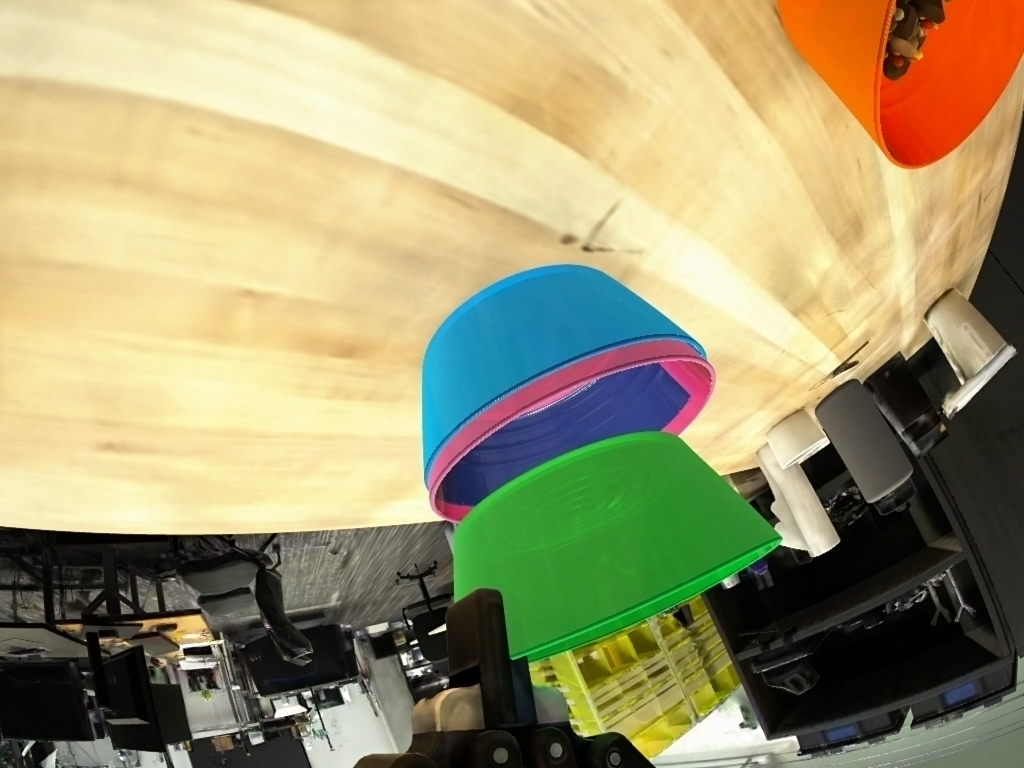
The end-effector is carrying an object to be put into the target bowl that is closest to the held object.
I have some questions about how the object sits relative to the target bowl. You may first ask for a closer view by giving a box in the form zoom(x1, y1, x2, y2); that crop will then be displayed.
zoom(320, 240, 820, 740)
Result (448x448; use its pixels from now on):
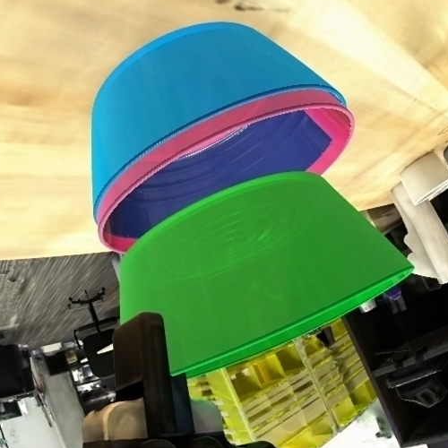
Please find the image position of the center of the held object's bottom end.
(227, 233)
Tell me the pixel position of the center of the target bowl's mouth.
(234, 194)
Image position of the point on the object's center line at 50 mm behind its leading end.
(274, 344)
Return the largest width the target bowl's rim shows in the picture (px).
273 px
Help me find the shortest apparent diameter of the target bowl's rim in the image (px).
90 px
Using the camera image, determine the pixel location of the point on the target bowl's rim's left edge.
(113, 248)
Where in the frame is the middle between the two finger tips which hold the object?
(143, 321)
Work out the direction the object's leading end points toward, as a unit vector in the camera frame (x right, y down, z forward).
[-0.32, -0.76, 0.57]
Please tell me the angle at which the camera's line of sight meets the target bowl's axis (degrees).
72°
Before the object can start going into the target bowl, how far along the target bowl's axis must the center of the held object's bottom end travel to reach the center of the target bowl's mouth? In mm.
14 mm
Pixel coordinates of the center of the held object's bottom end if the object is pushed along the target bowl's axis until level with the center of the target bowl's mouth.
(214, 204)
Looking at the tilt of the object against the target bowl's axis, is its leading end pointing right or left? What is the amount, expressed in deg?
right, 1°
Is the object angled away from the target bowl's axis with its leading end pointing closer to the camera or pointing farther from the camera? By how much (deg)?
farther, 5°
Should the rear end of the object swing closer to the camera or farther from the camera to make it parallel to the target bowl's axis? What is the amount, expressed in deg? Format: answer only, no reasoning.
farther, 5°
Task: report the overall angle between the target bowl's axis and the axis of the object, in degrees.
5°
